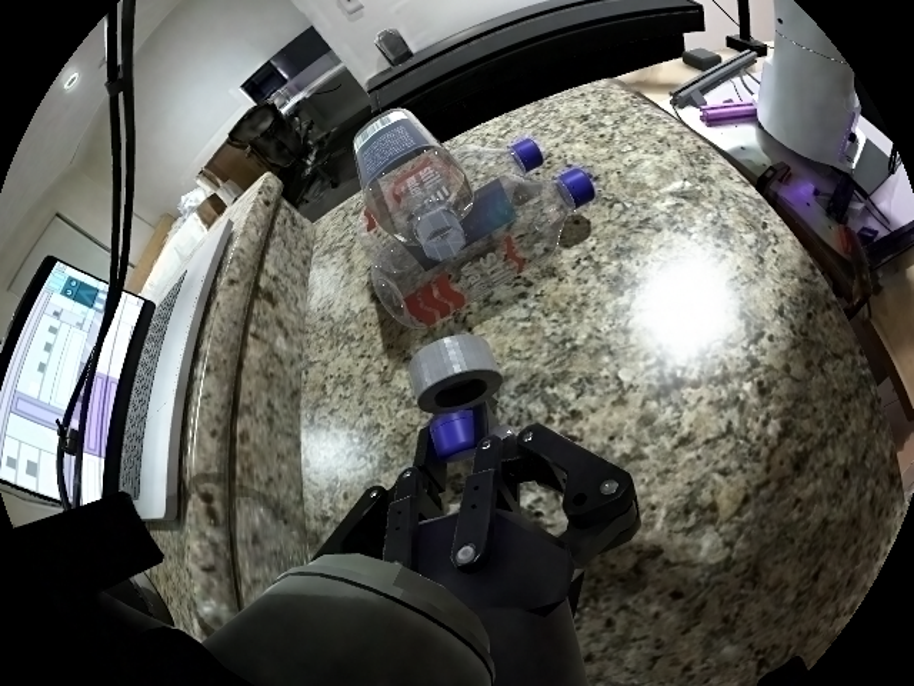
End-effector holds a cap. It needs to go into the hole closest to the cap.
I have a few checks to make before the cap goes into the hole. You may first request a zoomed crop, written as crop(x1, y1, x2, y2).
crop(340, 340, 490, 490)
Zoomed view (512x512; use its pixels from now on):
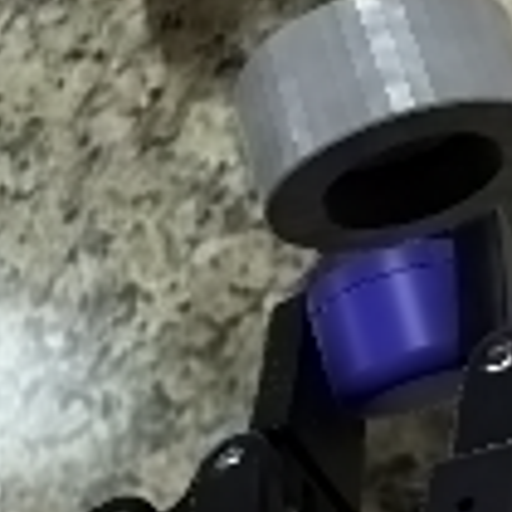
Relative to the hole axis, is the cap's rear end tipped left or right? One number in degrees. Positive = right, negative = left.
0
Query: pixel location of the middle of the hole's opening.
(413, 183)
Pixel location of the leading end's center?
(391, 278)
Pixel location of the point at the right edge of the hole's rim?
(505, 153)
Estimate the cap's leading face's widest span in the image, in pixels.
175 px
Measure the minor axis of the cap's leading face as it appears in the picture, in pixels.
59 px
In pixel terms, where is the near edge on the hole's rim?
(402, 142)
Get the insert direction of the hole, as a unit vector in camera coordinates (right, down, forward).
[-0.29, -0.79, 0.54]
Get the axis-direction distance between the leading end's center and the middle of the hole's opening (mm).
12.5 mm
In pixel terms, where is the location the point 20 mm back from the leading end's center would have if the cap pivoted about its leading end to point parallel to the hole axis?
(426, 389)
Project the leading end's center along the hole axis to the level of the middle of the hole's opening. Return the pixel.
(370, 213)
